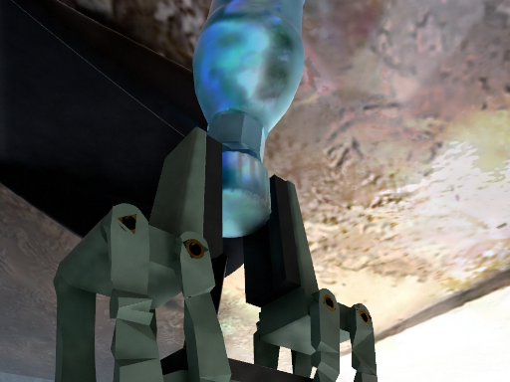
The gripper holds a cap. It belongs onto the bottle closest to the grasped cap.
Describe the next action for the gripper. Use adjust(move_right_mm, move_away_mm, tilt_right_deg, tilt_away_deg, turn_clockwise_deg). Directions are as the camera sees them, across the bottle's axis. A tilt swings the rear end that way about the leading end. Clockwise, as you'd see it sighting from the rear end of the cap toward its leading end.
adjust(-0.2, 4.3, -7, 6, 0)
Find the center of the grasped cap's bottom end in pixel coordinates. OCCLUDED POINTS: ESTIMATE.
x=230, y=178
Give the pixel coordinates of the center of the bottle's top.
x=233, y=160
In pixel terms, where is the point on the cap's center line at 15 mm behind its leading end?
x=230, y=206
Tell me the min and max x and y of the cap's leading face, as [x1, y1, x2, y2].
[191, 150, 268, 202]
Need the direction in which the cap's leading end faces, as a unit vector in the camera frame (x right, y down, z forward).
[-0.04, -0.76, 0.64]
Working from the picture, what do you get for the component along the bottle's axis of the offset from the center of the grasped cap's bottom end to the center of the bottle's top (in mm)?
13.0 mm
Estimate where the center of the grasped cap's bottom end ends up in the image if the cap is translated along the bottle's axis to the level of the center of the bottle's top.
x=234, y=154
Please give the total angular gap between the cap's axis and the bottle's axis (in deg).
9.5°
